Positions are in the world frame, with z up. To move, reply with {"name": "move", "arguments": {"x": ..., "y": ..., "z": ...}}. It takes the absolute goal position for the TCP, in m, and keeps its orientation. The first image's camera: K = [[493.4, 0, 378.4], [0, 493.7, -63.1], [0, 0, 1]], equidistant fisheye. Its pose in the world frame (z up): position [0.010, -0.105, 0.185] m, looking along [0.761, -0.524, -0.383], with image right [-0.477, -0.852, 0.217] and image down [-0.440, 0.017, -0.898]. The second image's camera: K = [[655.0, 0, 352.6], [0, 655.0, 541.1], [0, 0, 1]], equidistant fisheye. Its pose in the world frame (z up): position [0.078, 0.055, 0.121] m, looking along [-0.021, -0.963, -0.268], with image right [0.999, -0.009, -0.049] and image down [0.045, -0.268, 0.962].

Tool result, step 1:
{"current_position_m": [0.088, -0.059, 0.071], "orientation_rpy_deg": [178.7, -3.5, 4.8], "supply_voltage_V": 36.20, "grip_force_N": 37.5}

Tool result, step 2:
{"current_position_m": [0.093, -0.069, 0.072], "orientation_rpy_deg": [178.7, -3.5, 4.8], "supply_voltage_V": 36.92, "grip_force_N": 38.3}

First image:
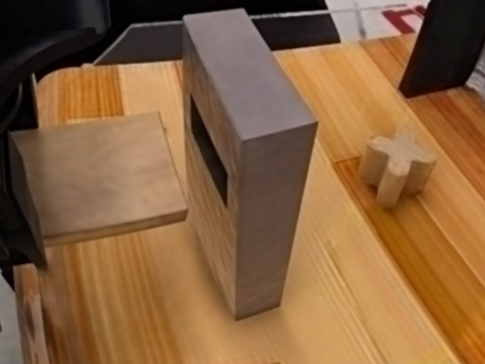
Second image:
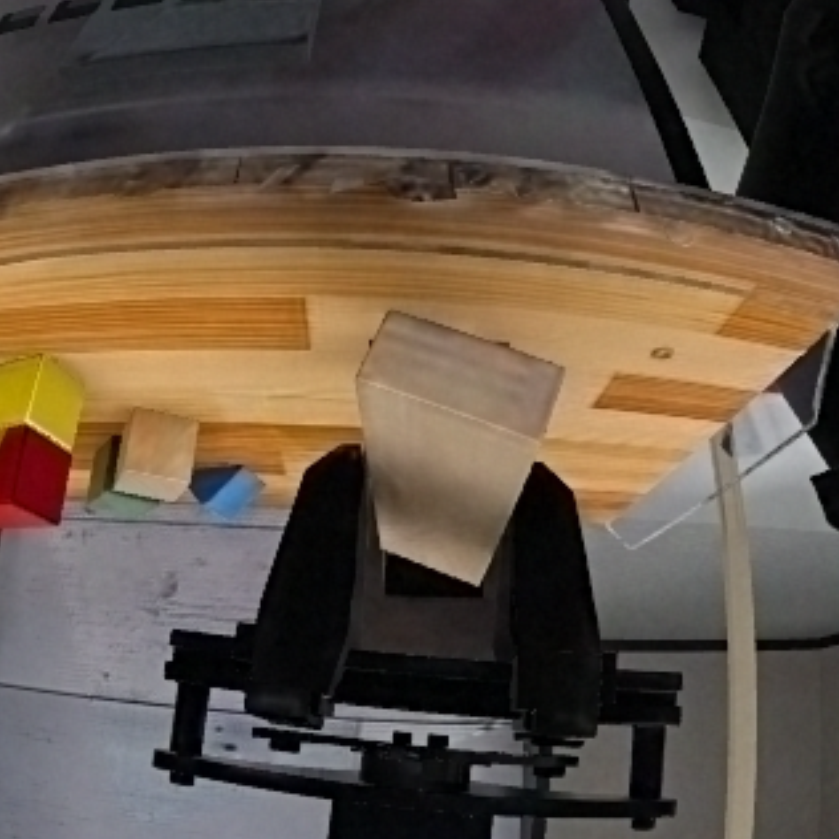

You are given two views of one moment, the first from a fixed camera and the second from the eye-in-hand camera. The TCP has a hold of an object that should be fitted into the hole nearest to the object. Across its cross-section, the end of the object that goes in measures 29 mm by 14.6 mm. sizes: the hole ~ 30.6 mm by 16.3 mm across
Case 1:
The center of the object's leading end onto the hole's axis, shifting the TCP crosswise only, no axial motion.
{"name": "move", "arguments": {"x": 0.092, "y": -0.069, "z": 0.077}}
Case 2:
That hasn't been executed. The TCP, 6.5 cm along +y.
{"name": "move", "arguments": {"x": 0.093, "y": -0.004, "z": 0.072}}
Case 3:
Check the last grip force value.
38.3 N
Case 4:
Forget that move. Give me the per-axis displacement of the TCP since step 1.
[0.005, -0.010, 0.001]
